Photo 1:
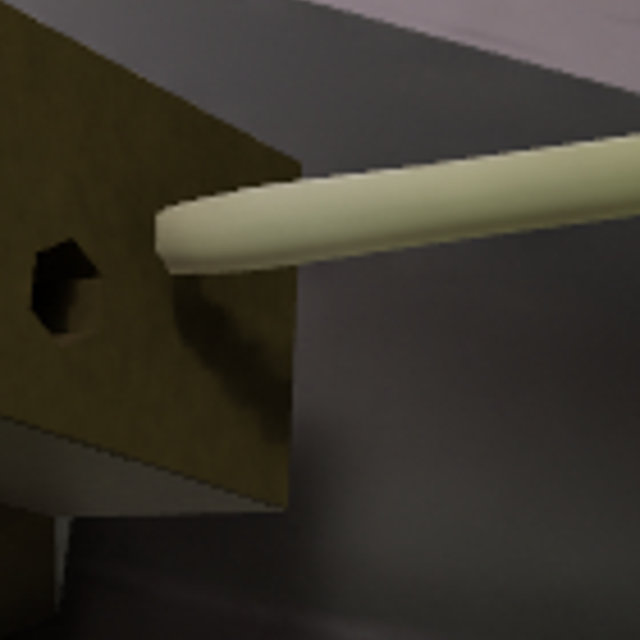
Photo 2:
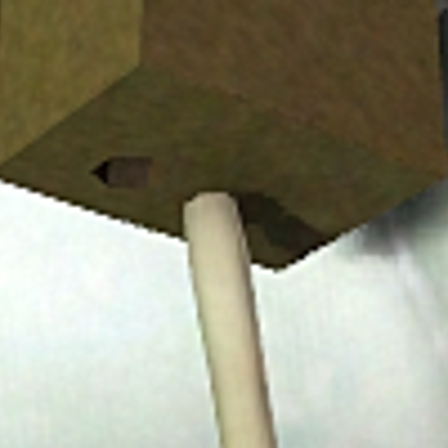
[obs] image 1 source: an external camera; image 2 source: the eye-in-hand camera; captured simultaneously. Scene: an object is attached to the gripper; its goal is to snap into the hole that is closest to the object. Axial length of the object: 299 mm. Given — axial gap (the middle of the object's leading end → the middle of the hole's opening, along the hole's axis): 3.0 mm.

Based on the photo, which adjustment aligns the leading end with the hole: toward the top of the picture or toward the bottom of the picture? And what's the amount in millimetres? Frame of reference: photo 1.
2.9 mm down
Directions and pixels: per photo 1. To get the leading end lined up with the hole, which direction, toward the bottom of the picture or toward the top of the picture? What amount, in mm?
2.9 mm down
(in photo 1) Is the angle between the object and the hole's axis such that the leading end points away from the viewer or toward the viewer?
toward
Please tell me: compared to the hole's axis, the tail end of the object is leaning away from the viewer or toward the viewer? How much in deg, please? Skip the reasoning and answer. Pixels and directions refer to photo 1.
10° away
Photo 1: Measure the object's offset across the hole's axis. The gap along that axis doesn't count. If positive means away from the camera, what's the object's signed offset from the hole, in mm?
+8.7 mm
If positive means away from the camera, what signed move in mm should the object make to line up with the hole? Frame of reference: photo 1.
-8.7 mm
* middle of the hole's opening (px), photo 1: (67, 292)
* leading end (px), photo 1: (158, 241)
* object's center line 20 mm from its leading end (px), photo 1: (389, 209)
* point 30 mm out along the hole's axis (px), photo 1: (399, 248)
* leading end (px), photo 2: (208, 193)
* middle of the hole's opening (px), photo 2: (130, 173)
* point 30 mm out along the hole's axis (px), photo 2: (121, 413)
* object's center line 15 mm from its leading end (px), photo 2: (227, 311)
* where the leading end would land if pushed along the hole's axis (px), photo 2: (208, 171)
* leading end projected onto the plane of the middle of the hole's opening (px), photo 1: (130, 246)
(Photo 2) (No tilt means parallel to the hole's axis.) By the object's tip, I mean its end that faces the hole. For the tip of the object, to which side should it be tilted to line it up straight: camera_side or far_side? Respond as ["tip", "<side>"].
["tip", "far_side"]
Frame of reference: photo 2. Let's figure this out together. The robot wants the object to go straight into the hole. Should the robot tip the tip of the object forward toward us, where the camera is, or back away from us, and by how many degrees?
Back away from us, 3 degrees.
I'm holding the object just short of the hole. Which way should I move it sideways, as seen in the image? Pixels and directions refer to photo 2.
Left.
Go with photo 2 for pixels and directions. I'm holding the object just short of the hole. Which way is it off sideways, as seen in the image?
Right.
